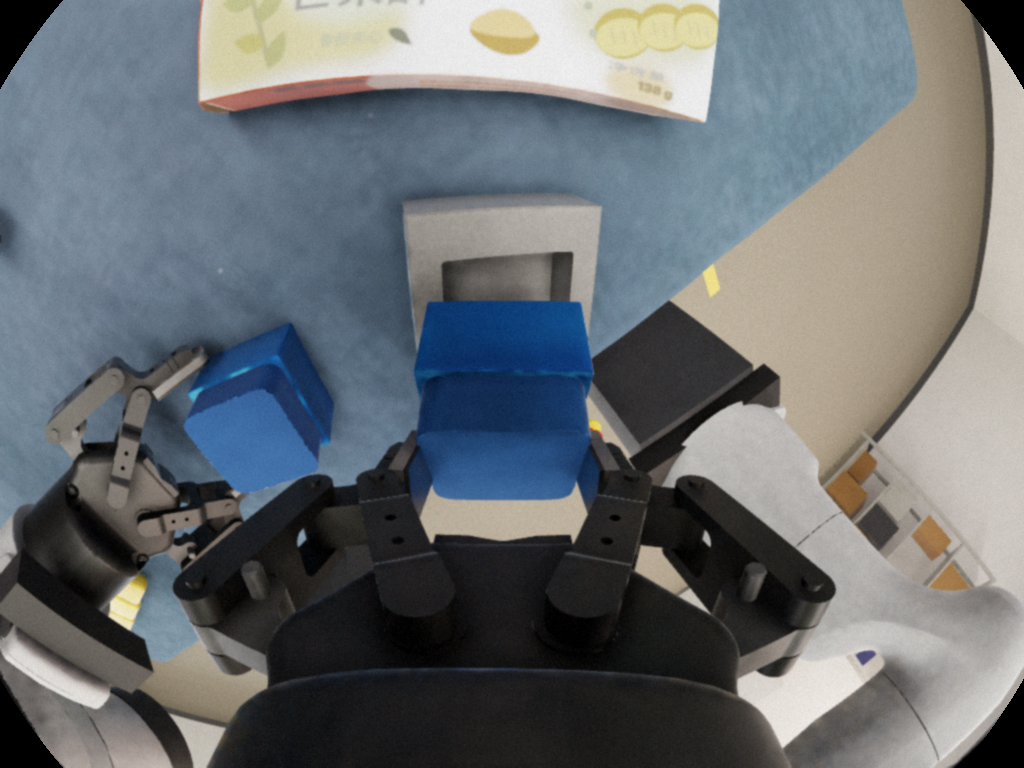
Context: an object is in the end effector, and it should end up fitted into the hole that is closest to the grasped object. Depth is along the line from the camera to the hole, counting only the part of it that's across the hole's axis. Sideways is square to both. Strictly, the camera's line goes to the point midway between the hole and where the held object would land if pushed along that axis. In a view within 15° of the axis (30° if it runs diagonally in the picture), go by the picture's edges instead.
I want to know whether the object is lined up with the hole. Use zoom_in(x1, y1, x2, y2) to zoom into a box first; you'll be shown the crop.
zoom_in(350, 200, 760, 610)
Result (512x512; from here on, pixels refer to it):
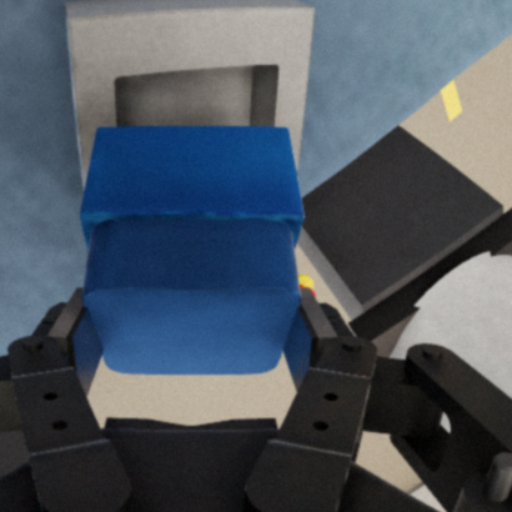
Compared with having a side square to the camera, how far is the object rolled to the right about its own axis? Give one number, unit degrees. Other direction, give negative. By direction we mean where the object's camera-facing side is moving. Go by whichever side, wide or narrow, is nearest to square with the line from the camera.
0
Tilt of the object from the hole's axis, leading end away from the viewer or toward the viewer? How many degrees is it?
9° toward
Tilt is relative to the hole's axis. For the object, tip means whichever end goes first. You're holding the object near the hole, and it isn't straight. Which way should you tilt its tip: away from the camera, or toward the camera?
away
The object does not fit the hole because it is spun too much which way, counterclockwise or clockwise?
counterclockwise
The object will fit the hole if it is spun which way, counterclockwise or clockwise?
clockwise
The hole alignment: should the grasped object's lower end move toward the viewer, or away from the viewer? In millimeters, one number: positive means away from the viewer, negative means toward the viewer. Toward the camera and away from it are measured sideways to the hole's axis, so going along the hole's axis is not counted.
-3.2
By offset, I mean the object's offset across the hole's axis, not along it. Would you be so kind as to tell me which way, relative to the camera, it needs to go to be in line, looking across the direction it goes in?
Toward the camera
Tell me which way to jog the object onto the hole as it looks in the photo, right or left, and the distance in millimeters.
Right, 11.2 millimeters
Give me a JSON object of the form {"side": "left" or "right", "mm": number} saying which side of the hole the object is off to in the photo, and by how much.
{"side": "left", "mm": 11.2}
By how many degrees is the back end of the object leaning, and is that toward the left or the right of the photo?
21°, toward the left.
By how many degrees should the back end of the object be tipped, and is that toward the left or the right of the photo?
21°, toward the right.
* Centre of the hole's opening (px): (199,146)
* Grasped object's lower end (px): (192,191)
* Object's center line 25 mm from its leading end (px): (192,246)
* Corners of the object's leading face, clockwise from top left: (95,126), (290,127), (267,243), (116,243)
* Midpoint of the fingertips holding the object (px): (193,320)
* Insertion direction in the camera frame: [-0.28, -0.56, 0.78]
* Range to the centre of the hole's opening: 20.4 cm
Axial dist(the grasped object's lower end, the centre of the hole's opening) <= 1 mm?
No
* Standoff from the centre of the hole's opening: 20.8 mm
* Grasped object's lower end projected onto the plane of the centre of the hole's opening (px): (178,166)
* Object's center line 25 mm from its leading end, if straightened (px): (212,229)
